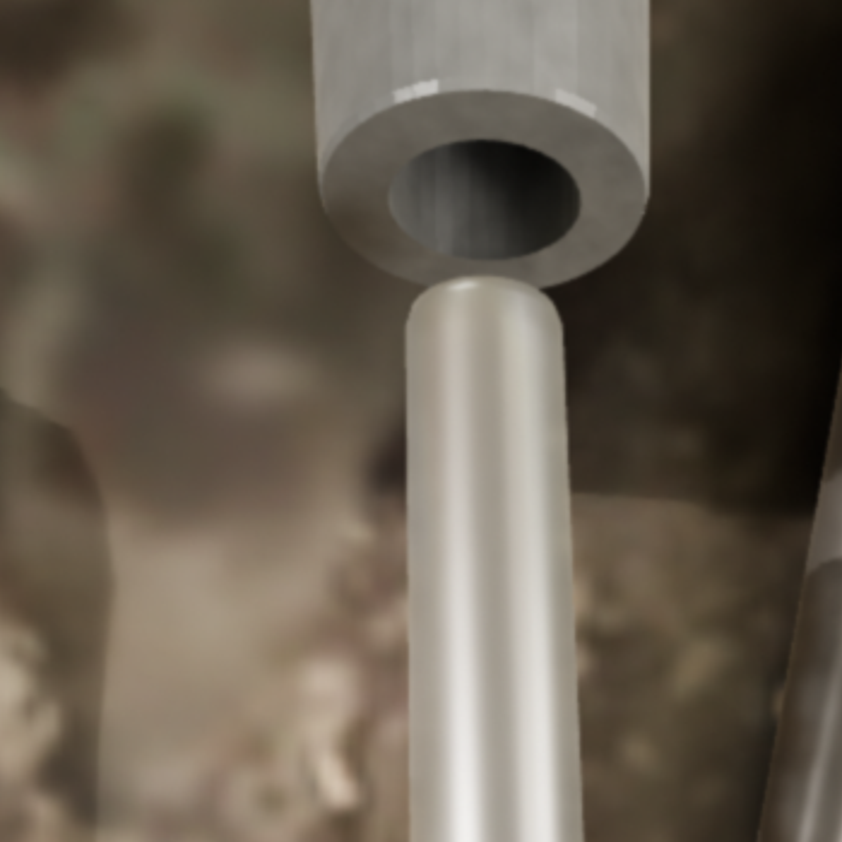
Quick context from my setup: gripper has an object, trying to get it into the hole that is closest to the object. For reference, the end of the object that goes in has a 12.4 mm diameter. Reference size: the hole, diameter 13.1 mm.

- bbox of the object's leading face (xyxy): [405, 267, 562, 355]
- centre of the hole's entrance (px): (485, 204)
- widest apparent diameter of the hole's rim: 193 px
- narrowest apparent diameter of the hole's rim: 120 px
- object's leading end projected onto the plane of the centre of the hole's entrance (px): (480, 167)
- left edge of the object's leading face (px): (405, 313)
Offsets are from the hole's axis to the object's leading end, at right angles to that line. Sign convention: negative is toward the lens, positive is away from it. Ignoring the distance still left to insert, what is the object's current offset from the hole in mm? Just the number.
-3.9
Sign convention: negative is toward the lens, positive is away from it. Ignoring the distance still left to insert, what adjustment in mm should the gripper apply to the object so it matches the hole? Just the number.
3.9
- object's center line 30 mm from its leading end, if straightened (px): (494, 783)
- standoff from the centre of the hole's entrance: 8.7 mm
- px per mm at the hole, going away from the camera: 9.1
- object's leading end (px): (483, 313)
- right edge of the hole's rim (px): (581, 205)
